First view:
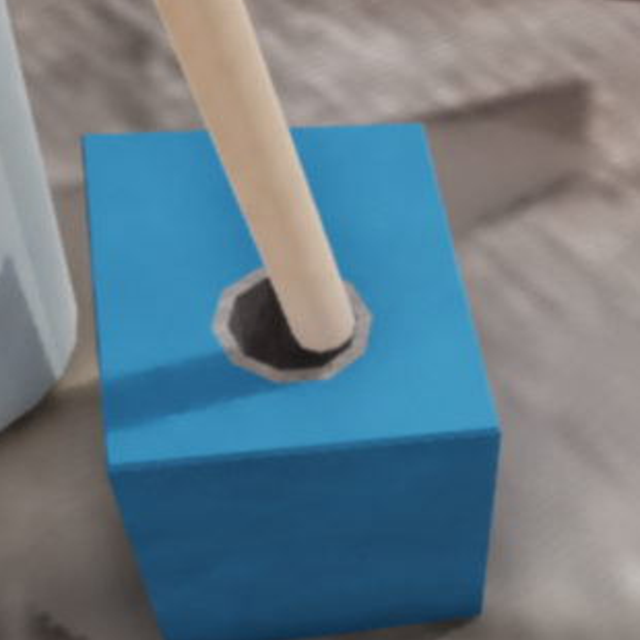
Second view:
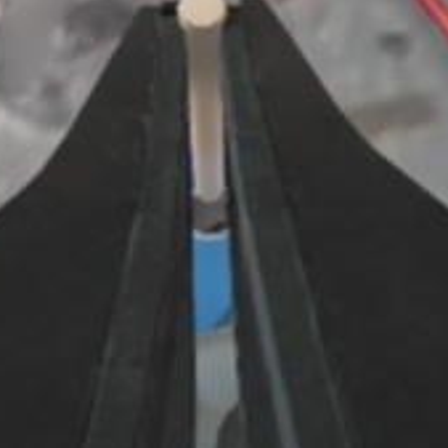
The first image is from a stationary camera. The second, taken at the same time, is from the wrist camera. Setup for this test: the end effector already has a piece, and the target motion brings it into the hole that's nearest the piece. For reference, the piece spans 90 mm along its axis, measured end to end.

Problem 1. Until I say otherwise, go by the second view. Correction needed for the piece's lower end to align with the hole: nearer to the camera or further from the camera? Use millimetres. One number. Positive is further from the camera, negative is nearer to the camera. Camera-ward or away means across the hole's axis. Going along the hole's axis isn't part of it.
-3.5
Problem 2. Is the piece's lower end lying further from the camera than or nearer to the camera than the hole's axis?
further
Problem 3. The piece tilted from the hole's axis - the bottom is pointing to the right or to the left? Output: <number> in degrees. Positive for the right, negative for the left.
-4
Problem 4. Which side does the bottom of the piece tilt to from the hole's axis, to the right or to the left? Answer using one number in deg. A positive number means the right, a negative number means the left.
-4
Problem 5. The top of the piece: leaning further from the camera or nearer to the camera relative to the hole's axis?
nearer
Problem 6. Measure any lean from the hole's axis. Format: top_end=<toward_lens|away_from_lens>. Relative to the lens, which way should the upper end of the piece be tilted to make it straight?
top_end=away_from_lens
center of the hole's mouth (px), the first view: (293, 321)
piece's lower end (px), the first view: (325, 331)
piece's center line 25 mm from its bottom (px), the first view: (209, 29)
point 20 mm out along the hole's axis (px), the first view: (269, 103)
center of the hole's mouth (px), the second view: (211, 211)
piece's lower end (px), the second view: (209, 190)
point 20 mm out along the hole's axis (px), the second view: (195, 170)
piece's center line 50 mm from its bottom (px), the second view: (206, 118)
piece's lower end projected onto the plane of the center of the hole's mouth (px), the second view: (210, 194)
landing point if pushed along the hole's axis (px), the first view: (327, 347)
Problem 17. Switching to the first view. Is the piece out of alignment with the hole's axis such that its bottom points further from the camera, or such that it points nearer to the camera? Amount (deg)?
nearer, 4°
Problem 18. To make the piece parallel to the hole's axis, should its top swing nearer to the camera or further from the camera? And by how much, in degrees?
nearer, 4°
